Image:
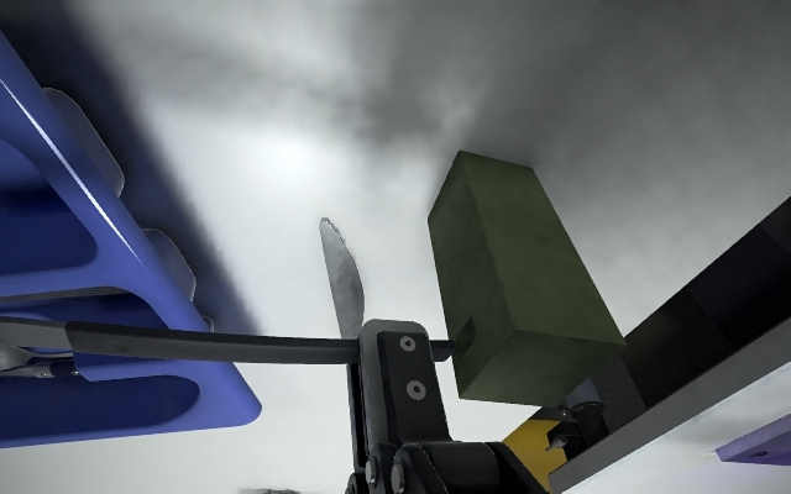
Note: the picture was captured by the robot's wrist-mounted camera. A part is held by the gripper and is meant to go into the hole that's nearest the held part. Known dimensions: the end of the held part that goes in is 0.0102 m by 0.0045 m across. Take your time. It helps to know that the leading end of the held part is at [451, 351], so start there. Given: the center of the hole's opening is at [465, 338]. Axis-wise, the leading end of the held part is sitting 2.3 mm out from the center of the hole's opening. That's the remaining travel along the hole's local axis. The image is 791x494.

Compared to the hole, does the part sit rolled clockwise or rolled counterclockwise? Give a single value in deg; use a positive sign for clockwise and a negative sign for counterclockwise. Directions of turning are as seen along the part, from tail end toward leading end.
1
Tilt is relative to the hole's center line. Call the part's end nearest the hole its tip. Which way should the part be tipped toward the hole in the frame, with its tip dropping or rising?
dropping
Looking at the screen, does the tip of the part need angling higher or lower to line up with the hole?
Lower
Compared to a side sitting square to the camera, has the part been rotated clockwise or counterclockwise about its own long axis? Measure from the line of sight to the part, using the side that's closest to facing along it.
Counterclockwise
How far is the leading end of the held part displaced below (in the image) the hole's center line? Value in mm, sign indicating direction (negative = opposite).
5.1
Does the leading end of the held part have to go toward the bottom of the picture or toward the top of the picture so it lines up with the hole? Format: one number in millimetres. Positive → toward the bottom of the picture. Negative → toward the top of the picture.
-5.1
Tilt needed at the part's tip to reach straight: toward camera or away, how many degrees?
Toward, 4°
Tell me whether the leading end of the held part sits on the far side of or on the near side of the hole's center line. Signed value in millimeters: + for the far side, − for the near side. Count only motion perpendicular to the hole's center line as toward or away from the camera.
5.2
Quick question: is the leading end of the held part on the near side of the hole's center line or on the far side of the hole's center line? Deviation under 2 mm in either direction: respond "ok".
Far side
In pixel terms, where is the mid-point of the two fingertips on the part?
[384, 342]
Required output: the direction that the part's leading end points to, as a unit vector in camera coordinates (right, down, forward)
[0.94, 0.12, 0.32]
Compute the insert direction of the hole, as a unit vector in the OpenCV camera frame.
[0.95, 0.17, 0.24]
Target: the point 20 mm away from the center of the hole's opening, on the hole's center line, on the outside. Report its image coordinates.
[409, 330]
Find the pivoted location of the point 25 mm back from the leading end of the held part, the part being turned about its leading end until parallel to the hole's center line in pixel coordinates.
[382, 343]
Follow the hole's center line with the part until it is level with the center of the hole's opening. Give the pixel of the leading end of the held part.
[457, 352]
